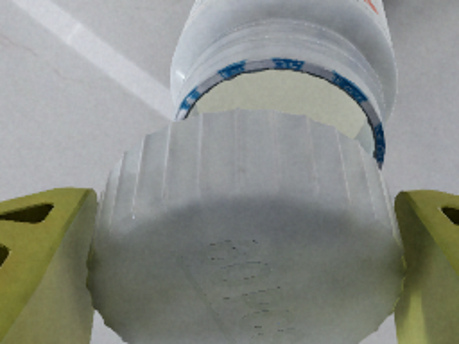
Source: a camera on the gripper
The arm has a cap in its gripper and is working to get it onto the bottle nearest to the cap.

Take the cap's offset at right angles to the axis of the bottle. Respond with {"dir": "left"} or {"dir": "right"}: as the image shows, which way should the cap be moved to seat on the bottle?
{"dir": "right"}
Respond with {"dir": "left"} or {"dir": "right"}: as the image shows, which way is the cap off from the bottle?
{"dir": "left"}
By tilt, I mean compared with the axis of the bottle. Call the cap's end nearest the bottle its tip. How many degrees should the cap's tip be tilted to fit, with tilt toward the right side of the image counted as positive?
7°
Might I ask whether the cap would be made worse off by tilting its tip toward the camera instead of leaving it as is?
Yes
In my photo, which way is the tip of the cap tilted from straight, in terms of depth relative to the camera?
Toward the camera
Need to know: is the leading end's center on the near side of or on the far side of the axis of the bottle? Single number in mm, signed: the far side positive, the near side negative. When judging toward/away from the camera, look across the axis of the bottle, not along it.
0.9
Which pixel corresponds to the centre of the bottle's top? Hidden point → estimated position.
(277, 153)
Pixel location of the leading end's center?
(245, 219)
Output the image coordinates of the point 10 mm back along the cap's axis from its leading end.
(246, 271)
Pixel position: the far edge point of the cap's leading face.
(234, 303)
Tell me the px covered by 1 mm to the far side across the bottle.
4.8
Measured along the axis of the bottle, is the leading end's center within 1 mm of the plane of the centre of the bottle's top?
No
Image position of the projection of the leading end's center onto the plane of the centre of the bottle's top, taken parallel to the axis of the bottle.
(254, 155)
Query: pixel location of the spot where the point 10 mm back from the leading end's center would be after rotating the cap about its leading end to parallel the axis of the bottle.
(237, 267)
